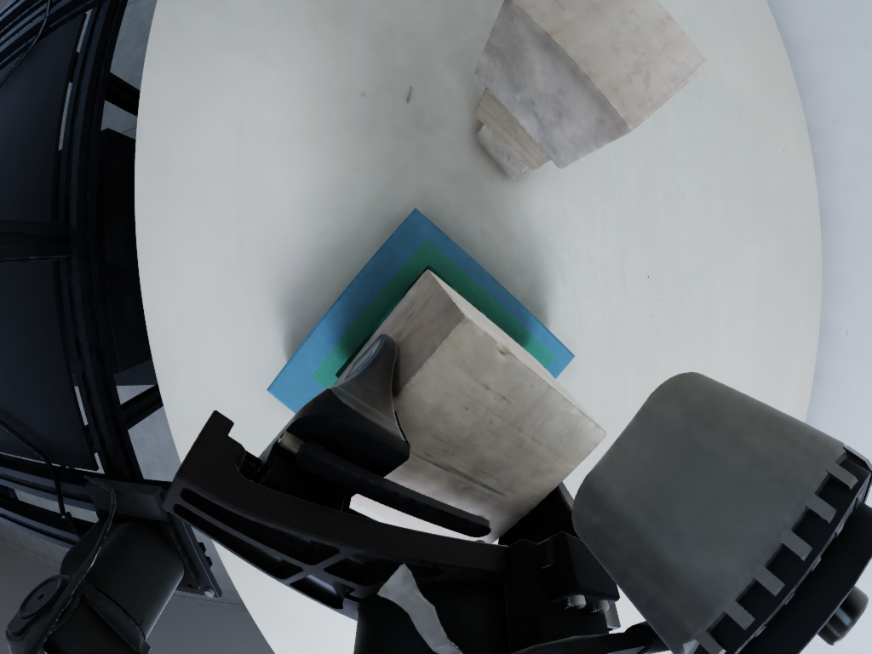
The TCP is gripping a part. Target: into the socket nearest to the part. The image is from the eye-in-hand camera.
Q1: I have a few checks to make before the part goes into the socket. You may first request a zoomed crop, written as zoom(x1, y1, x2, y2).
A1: zoom(210, 180, 600, 570)
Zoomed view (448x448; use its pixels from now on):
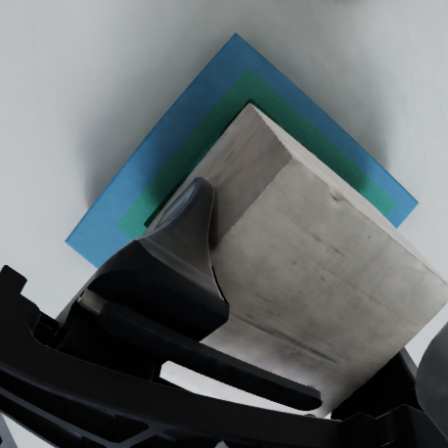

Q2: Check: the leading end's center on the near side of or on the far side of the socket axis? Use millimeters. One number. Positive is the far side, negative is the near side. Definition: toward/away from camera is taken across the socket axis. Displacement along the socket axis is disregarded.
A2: -1.0

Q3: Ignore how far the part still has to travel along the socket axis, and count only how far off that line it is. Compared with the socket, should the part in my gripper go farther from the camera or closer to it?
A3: It should go farther from the camera.

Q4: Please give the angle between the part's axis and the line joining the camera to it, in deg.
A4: 27 degrees

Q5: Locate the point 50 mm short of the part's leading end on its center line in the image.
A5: (282, 278)

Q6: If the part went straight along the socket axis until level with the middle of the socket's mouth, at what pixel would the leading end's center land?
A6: (258, 214)

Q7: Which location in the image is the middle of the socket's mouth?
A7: (259, 216)

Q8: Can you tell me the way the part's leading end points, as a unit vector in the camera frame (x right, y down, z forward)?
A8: [-0.16, -0.32, 0.93]

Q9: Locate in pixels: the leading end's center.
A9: (260, 220)

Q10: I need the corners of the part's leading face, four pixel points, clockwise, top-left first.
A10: (248, 101), (372, 204), (269, 314), (140, 235)

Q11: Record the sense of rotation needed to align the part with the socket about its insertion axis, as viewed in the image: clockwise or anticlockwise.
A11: clockwise

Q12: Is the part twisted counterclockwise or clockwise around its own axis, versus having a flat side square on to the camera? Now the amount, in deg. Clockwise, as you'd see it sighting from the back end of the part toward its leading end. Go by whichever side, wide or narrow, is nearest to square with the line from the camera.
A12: Counterclockwise, 30 degrees

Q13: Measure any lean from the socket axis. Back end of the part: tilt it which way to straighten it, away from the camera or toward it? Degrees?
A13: Toward the camera, 10°

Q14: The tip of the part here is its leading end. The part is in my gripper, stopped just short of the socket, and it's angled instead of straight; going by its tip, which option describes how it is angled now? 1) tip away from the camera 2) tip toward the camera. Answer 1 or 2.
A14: 2

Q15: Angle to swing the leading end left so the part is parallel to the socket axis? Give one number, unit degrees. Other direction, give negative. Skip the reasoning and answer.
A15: -1

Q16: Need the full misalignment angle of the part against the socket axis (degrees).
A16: 10 degrees
